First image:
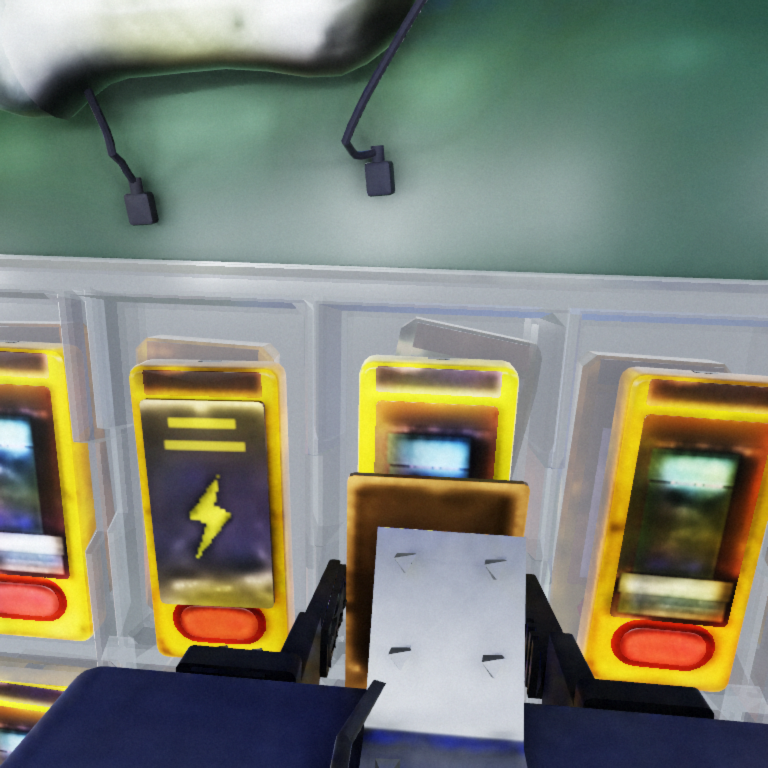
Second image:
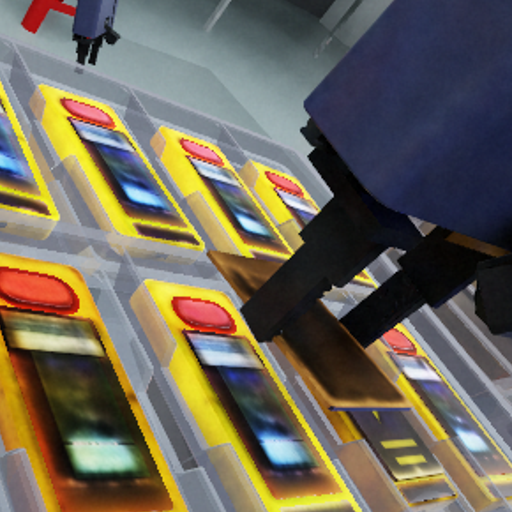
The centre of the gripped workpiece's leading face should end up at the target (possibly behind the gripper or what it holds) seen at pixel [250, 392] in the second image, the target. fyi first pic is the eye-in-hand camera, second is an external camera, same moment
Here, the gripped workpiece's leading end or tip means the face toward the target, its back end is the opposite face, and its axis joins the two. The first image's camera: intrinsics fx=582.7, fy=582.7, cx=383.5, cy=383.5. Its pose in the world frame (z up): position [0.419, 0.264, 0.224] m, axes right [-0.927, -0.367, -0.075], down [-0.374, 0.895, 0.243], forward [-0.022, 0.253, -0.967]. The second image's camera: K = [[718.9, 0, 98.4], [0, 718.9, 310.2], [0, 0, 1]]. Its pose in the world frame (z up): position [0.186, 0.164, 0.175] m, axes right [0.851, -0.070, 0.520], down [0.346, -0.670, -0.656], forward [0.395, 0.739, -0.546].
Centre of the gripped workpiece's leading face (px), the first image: (430, 594)
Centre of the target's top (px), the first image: (430, 527)
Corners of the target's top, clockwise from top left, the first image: (359, 361), (520, 368), (493, 673), (353, 662)
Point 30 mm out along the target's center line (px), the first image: (430, 569)
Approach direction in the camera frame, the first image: [0.08, -0.24, 0.97]
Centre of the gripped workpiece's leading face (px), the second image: (304, 328)
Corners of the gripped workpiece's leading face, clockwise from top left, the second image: (204, 252), (287, 268), (411, 410), (327, 410)
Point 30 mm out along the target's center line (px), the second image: (297, 348)
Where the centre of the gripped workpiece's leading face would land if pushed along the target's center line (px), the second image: (245, 384)
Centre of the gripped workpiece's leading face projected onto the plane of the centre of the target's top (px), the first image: (429, 537)
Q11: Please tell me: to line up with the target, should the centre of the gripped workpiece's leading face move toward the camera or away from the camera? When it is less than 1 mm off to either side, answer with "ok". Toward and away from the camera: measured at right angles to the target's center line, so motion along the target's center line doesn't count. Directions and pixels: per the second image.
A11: Toward
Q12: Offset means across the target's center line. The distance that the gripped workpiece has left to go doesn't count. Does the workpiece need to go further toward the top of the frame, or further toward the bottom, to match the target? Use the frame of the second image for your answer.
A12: Further toward the bottom
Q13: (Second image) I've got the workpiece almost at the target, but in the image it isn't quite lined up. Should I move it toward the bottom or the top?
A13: bottom
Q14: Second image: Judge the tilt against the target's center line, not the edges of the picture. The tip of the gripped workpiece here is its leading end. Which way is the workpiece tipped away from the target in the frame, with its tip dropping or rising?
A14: dropping
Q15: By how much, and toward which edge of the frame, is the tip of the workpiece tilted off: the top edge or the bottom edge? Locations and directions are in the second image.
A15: 5.9° toward the bottom edge
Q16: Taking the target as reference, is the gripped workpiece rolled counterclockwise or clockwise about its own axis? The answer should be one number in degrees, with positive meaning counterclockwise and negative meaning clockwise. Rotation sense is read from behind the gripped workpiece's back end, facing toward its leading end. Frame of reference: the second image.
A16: -0.5
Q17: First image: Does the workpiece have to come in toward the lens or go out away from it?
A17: in
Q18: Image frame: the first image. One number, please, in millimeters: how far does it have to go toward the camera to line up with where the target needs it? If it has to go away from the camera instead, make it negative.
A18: +4 mm
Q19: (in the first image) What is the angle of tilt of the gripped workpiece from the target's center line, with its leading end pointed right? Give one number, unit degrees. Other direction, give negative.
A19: -1.3
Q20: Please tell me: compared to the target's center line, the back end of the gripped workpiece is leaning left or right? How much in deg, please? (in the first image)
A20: Right, 1.3°
